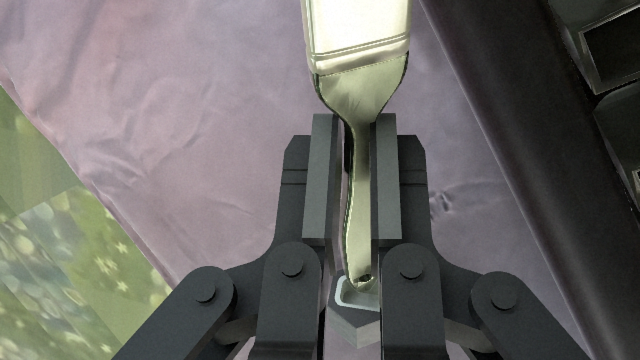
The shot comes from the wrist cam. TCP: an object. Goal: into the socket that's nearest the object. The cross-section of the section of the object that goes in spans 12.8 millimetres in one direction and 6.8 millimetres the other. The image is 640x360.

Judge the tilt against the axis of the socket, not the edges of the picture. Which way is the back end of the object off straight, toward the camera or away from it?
Away from the camera, by 5°.

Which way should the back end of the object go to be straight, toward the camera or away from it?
Toward the camera, by 5°.

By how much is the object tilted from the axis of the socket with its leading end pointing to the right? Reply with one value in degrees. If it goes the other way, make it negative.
0

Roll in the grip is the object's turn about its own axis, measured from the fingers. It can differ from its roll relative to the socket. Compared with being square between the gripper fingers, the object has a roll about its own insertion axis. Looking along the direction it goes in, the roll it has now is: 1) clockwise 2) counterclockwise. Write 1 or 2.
2

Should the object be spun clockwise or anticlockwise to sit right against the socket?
clockwise

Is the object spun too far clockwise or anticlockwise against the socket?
anticlockwise

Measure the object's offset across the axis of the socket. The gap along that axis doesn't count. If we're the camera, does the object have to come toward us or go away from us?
toward us

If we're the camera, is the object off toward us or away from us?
away from us
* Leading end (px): [362, 285]
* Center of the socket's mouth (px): [362, 293]
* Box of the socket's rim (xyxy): [338, 277, 385, 309]
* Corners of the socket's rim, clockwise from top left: [343, 277], [385, 284], [381, 309], [338, 302]
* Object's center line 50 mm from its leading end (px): [360, 205]
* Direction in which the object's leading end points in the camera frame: [0.07, 0.64, 0.77]
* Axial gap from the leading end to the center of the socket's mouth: 2.5 mm
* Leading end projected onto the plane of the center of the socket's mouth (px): [362, 288]
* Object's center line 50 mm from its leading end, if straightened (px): [361, 216]
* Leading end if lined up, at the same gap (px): [362, 290]
